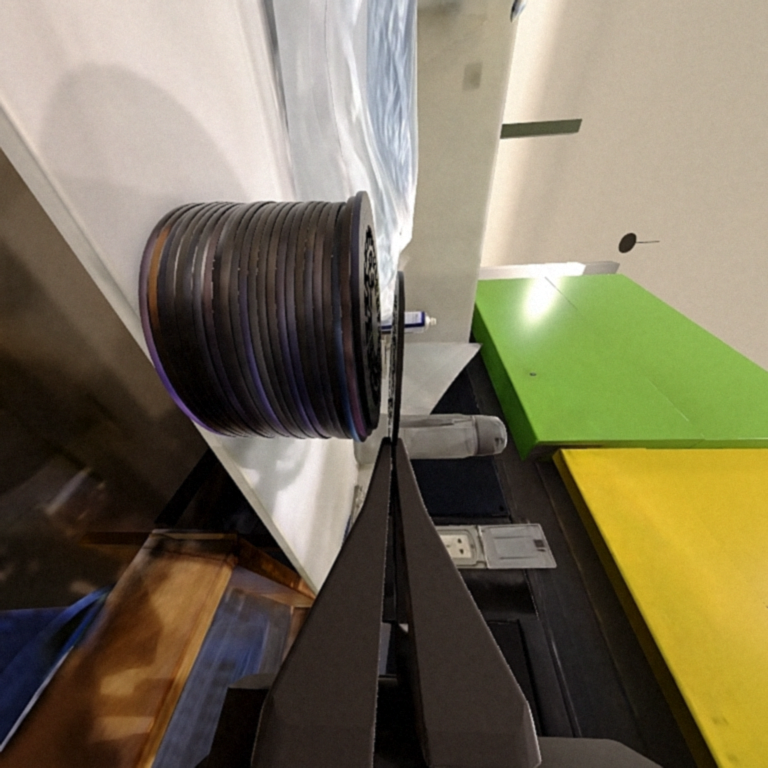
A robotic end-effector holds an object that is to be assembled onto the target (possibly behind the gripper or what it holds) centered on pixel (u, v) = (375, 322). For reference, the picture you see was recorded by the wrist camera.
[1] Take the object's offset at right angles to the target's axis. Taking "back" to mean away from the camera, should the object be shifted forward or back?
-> forward

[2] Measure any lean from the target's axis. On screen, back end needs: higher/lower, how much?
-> Higher, 4°

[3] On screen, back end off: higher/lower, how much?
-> Lower, 4°

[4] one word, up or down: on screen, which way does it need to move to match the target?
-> up

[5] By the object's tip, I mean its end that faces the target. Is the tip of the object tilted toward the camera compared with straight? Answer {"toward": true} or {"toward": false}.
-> {"toward": true}
